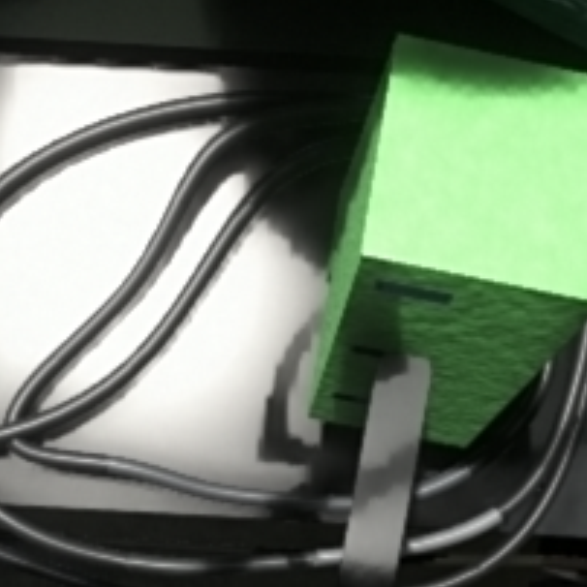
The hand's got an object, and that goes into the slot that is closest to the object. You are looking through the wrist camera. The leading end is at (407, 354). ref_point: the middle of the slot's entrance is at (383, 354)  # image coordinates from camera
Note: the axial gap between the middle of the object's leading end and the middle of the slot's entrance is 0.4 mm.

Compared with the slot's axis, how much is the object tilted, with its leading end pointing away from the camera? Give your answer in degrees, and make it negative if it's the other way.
-9

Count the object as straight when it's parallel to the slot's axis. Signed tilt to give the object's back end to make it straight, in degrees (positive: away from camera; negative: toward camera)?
-9°

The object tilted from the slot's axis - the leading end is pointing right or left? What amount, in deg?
right, 2 deg

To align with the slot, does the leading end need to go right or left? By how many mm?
left, 5.4 mm

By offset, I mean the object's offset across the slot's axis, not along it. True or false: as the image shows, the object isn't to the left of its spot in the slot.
True

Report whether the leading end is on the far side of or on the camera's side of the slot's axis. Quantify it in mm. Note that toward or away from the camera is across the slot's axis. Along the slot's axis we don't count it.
camera's side, 1.9 mm

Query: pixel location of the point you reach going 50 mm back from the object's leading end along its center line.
(366, 574)

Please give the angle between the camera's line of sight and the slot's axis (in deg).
63 deg

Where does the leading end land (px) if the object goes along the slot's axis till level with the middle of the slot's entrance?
(407, 353)

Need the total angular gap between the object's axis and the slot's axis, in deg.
9 deg
